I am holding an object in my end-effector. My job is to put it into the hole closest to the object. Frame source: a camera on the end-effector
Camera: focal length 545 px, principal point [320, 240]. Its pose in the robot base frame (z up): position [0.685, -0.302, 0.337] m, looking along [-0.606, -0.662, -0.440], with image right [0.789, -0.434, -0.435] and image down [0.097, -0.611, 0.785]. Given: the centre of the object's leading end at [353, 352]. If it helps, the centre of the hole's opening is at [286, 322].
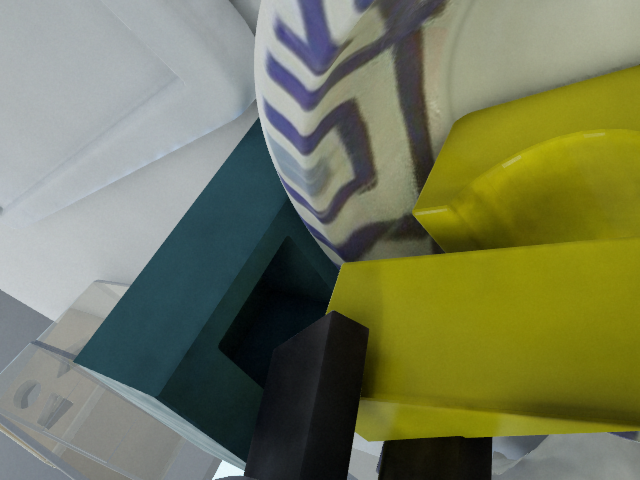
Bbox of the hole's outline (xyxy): [216, 233, 340, 408]
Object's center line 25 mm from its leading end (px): [468, 355]
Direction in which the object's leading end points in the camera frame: [-0.79, 0.10, 0.60]
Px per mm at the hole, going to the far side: 2.8
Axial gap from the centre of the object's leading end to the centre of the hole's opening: 22.2 mm
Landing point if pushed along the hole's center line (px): [277, 334]
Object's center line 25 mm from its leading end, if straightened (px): [466, 379]
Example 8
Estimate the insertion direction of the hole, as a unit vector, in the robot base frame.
[-1.00, -0.06, 0.00]
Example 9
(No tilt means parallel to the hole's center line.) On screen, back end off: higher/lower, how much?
Higher, 10°
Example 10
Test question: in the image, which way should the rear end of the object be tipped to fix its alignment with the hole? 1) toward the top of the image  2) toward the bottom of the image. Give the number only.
2
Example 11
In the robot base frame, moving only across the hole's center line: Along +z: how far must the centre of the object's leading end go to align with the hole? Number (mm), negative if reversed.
-3.6
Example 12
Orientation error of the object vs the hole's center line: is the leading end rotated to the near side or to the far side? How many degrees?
0°
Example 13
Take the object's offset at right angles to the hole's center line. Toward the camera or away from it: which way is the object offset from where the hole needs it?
Toward
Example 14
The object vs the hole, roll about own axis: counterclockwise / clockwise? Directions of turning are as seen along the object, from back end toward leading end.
Counterclockwise
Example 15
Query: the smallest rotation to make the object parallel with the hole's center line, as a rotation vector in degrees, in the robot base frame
[1, -9, -3]
